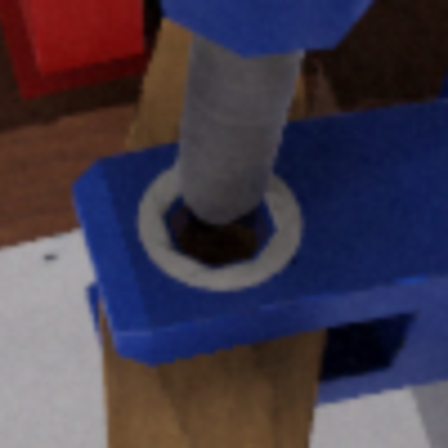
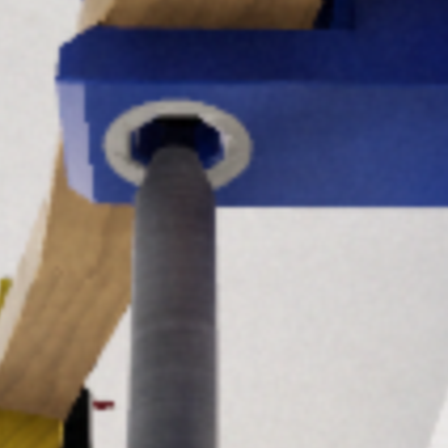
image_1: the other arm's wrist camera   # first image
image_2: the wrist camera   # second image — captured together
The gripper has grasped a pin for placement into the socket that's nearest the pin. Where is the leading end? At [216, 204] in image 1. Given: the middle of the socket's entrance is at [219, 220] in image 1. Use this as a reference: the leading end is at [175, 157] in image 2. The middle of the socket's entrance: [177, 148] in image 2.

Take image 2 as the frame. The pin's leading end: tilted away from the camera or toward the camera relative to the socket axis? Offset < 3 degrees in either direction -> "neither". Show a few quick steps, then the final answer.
If it were straight, the pin would be seen about 51° from end-on
It's seen about 55° from end-on
Its tail end leans 55 - 51 = 4° away from the camera, so its leading end points toward the camera
Answer: Toward

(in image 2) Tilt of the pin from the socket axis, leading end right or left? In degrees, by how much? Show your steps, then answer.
Leading end at [175, 157]
20 mm back along its center line: [174, 337]
If it were straight, that would be at [171, 330]
The difference has a component of 2.6 px right
At about 11.12 px/mm, that's 2.6 / 11.12 = 0.2 mm
Its tail end leans asin(0.2 / 20) = 1° that way, so its leading end points left
Answer: 1 degree left

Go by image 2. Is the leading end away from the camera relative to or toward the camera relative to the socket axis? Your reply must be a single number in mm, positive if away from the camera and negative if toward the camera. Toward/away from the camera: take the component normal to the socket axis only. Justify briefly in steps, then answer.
Image 2: leading end at [175, 157], socket at [177, 148]
Image 1: leading end at [216, 204], socket at [219, 220]
Let g be the gap along the axis, d the offset away from image 2's camera, and s the offset to the right in image 2
s ≈ -0.2 mm
In image 2 it looks 0.9 mm out along the axis: 0.77 g + 0.63 d = 0.9
In image 1 it looks 1.5 mm out along the axis: 0.52 g - 0.8 d + 0.29 s = 1.5
Solving: g = 1.8 mm, d = -0.8 mm
Answer: -0.8
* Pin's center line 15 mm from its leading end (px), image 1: [232, 120]
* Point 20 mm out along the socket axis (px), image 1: [234, 94]
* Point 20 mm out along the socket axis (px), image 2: [173, 318]
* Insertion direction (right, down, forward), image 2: [0.05, -0.73, 0.68]
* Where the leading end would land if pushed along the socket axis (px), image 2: [175, 143]
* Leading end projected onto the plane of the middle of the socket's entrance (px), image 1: [215, 214]
